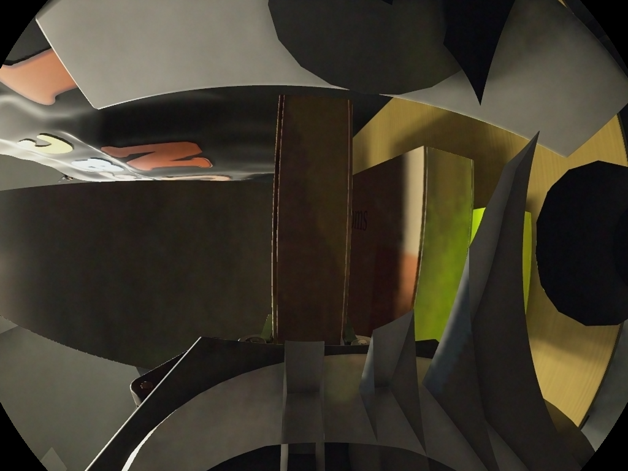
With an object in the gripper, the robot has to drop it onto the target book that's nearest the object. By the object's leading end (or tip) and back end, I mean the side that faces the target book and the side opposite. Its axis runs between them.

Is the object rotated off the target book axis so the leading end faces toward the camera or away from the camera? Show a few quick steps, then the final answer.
If it were straight, the object would be seen about 77° from end-on
It's seen about 81° from end-on
Its back end leans 81 - 77 = 4° away from the camera, so its leading end points toward the camera
So: Toward

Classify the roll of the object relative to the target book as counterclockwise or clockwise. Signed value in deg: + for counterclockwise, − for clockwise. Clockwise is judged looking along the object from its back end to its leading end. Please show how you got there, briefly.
Across its leading end, its midline runs from (318, 407) to (328, 143)
Matched to the target book, that would run from (318, 405) to (328, 142)
So it's rolled about 1° counterclockwise
So: 1

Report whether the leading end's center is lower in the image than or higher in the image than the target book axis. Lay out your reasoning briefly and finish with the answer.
Leading end at (323, 295), target book at (354, 308)
Gap along the axis ≈ 25.2 mm
Pushed straight on, it lands at (350, 295)
Its miss has a component of 13.4 px up in the image
Scale that way ≈ 1.1 px/mm
Offset = 13.4 / 1.1 = 12.2 mm
So: Higher

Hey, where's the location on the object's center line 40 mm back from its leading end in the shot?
(278, 295)

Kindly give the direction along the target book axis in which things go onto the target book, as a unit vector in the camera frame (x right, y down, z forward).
[0.98, 0.05, 0.18]

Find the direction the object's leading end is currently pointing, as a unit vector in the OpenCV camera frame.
[0.99, 0.02, 0.11]

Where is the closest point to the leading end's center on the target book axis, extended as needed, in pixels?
(326, 309)
